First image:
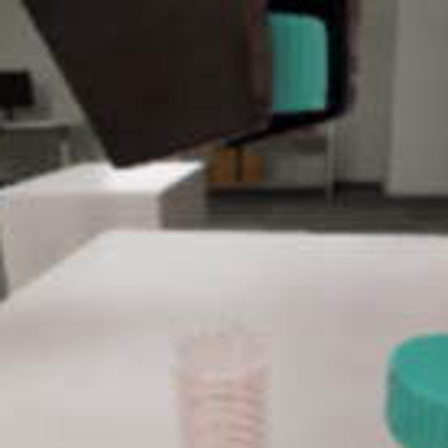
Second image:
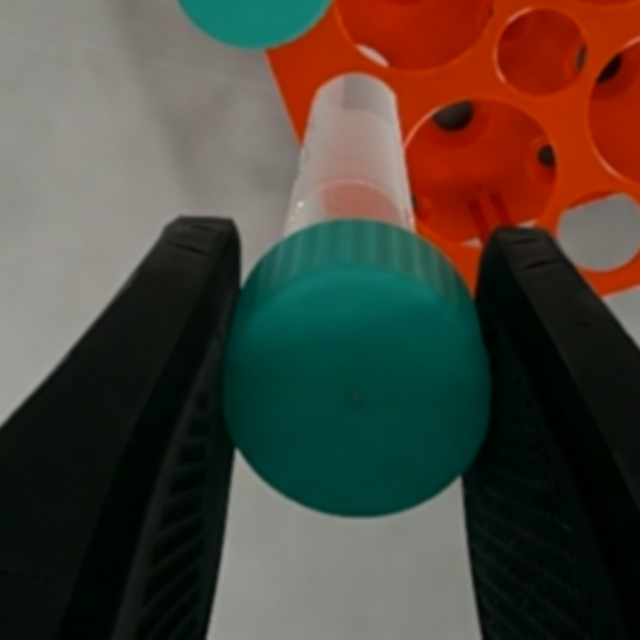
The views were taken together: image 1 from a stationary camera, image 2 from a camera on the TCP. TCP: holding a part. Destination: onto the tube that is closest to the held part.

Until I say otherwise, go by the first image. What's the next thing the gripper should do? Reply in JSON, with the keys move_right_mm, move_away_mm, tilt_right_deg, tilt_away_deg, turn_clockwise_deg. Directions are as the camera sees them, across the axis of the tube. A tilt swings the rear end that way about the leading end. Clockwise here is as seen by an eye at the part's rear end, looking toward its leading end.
{"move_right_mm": -4.4, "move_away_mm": 3.6, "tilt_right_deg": 0, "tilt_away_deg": 0, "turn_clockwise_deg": 0}
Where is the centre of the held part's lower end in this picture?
(244, 111)
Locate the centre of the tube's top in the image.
(221, 350)
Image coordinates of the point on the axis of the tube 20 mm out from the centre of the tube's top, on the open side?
(217, 233)
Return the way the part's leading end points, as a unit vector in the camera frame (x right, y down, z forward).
[0.03, 0.96, 0.27]
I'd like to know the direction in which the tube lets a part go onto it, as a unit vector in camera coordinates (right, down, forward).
[0.03, 0.96, 0.27]
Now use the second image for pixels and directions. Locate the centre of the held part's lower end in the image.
(355, 334)
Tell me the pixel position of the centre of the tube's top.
(349, 237)
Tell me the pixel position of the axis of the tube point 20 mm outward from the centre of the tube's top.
(348, 305)
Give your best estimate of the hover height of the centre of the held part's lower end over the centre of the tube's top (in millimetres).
38.1 mm
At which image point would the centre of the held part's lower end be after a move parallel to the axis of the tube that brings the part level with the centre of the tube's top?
(355, 194)
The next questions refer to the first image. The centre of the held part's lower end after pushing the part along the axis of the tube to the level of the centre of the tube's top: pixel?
(249, 361)
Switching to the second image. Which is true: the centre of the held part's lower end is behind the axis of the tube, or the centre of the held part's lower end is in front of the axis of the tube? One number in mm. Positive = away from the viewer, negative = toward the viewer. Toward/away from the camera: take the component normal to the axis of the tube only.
-5.7
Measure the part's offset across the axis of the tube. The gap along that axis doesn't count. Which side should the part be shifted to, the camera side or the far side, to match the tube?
The far side, 5.7 mm.
